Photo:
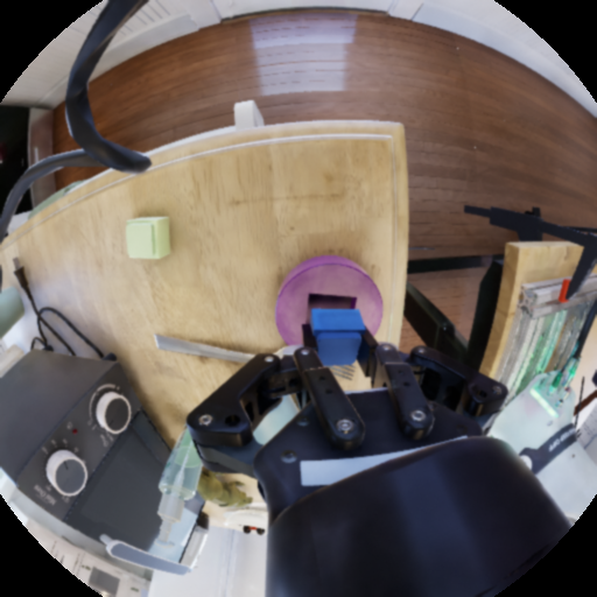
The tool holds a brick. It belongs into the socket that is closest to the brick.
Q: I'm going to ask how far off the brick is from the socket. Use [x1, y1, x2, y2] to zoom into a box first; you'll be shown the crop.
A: [260, 260, 390, 390]
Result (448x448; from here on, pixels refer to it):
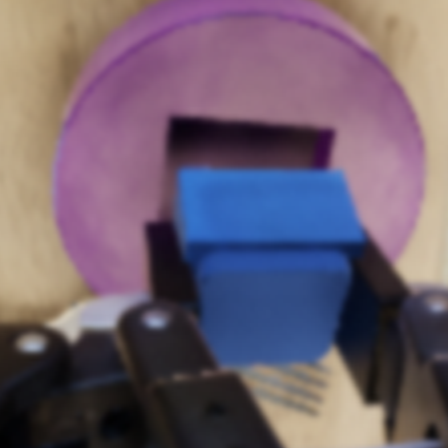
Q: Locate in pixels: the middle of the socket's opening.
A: (242, 197)
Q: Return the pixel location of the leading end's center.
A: (251, 230)
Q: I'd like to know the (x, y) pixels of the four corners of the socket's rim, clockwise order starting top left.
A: (168, 115), (336, 127), (308, 270), (154, 261)
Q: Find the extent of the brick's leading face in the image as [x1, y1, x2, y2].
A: [166, 167, 343, 285]
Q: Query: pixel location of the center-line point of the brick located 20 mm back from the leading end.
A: (266, 306)
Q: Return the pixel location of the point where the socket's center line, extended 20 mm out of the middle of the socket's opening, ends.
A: (253, 245)
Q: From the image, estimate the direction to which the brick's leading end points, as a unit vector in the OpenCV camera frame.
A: [-0.04, -0.61, 0.79]
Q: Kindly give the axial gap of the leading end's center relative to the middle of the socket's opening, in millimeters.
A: 18 mm
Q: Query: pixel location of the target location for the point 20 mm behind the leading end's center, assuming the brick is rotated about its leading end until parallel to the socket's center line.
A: (263, 287)
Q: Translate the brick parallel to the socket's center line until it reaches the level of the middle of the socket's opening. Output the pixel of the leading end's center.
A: (242, 188)
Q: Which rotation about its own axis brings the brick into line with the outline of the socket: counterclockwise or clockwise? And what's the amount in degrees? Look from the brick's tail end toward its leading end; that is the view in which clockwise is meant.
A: clockwise, 2°
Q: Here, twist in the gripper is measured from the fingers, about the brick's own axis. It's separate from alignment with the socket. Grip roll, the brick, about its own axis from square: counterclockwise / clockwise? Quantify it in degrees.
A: clockwise, 2°
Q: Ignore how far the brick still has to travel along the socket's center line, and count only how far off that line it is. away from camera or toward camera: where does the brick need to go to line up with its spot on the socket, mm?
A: away from camera, 2 mm
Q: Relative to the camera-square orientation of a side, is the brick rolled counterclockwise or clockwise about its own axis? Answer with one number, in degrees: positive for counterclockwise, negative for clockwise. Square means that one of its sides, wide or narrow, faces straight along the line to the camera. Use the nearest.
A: -16
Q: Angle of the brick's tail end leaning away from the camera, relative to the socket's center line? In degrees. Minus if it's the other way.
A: +14
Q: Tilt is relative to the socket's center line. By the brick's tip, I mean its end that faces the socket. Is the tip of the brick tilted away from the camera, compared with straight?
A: No
